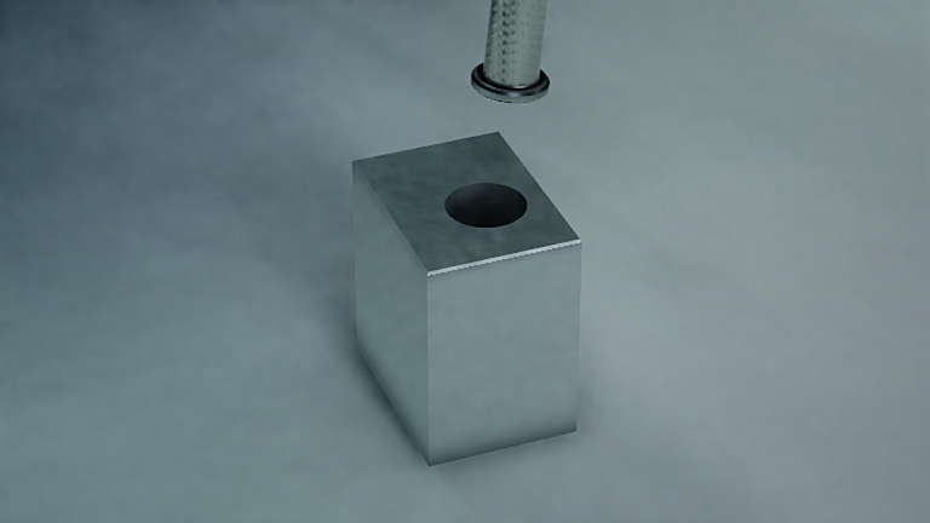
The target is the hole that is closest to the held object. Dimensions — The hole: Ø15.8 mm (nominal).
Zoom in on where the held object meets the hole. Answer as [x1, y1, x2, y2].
[370, 0, 700, 330]
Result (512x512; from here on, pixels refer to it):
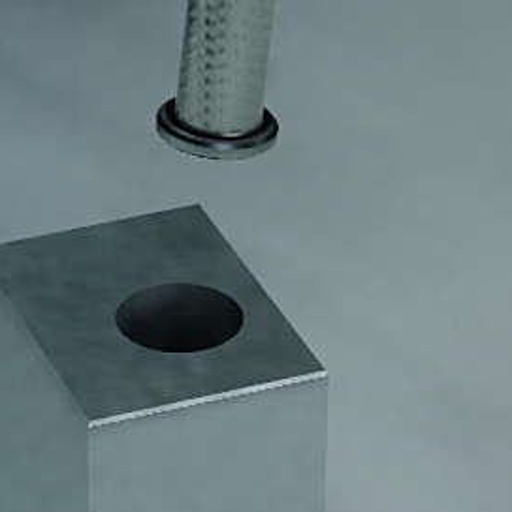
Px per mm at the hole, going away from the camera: 4.4
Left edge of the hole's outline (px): [115, 317]
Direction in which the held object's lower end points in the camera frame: [-0.10, 0.86, 0.50]

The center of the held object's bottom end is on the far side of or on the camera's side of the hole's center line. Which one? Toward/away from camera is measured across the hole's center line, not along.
Far side

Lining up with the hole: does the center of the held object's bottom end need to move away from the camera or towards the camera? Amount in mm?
Towards, 9.7 mm
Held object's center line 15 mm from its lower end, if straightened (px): [217, 25]
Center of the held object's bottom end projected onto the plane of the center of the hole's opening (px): [214, 275]
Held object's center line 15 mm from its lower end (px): [229, 22]

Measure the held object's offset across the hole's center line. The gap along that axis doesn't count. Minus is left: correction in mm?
-4.4 mm

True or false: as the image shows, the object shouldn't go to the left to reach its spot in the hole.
False

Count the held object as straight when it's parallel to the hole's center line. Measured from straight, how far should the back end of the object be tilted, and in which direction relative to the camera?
3.8°, toward the camera
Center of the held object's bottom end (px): [216, 133]

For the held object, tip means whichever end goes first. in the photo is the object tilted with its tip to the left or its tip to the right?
left

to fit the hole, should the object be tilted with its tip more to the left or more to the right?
right
